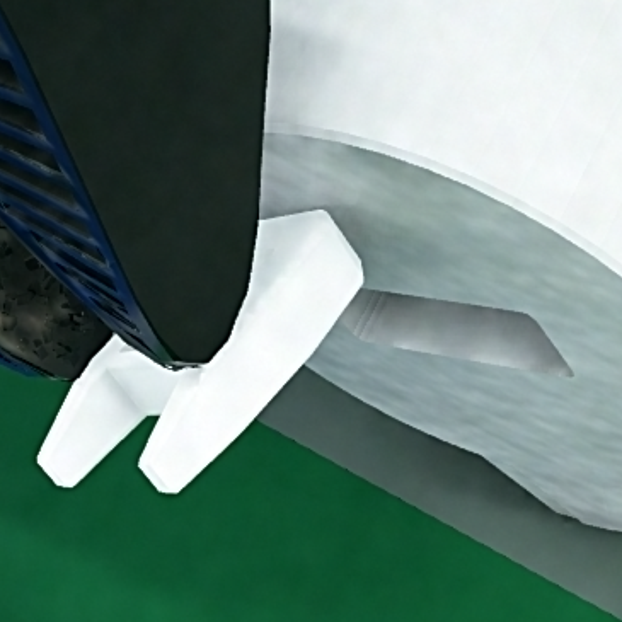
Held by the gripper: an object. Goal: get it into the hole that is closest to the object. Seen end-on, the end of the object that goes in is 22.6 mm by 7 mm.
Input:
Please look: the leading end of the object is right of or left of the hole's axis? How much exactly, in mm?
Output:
left, 14.4 mm
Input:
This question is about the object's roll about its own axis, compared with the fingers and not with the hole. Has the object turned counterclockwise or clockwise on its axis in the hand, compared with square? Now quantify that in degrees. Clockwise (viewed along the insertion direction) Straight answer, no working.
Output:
clockwise, 2 deg
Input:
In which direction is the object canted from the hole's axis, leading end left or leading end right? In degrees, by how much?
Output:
right, 14 deg
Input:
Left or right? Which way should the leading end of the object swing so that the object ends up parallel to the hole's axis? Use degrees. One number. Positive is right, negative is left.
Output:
-14
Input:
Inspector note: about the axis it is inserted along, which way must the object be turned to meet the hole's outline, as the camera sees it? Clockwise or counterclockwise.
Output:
clockwise
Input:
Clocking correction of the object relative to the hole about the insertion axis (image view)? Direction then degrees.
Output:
CW 18 deg
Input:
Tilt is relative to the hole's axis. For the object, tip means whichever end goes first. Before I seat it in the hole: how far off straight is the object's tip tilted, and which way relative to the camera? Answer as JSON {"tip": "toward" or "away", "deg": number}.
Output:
{"tip": "away", "deg": 8}
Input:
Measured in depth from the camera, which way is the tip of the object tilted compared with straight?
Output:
Away from the camera
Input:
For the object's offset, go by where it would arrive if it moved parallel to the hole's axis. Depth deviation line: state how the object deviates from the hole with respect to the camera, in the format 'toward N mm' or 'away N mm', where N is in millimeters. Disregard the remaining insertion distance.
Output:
toward 7.0 mm
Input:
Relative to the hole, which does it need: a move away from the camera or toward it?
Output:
away
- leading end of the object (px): (309, 241)
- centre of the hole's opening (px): (438, 328)
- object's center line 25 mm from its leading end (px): (130, 425)
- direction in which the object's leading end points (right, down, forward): [0.62, -0.70, 0.36]
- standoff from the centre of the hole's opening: 1.3 mm
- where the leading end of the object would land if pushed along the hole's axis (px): (315, 230)
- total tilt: 16 deg
